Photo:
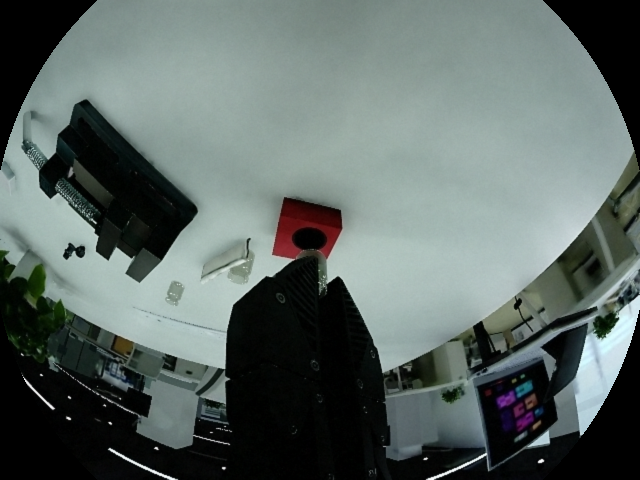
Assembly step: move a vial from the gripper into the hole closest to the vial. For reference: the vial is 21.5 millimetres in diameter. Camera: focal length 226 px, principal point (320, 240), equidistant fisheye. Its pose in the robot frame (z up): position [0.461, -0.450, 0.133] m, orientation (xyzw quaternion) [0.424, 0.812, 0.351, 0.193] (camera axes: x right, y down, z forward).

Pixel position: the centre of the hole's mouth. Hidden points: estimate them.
(309, 239)
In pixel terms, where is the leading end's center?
(311, 261)
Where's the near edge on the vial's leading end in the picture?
(311, 248)
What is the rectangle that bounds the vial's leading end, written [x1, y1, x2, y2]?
[295, 248, 326, 273]
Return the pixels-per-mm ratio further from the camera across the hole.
0.9
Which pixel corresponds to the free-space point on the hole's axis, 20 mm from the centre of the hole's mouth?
(308, 261)
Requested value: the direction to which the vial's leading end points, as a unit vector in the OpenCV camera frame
[-0.01, -0.55, 0.84]
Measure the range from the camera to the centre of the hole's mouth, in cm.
16.5 cm
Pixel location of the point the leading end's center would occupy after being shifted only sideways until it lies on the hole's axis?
(308, 258)
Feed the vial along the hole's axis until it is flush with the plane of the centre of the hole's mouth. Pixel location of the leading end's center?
(312, 243)
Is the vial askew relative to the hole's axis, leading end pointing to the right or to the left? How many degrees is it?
0°
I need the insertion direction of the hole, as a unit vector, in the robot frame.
[0.00, 0.00, -1.00]
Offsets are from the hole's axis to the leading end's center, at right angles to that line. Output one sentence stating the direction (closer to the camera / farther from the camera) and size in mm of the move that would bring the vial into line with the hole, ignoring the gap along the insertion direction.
Move it 3 mm closer to the camera.
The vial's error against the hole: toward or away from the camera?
Away
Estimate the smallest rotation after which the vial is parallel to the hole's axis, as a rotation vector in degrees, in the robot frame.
[-7, 12, 0]
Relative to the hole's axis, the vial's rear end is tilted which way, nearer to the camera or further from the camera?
nearer
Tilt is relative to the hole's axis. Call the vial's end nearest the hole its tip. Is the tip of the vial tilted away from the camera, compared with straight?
Yes
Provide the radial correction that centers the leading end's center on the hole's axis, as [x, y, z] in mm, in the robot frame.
[-1.8, -3.5, 0.0]
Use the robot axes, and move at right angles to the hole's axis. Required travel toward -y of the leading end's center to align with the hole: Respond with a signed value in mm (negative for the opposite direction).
3
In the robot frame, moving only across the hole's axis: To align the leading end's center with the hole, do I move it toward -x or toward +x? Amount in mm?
-x, 2 mm
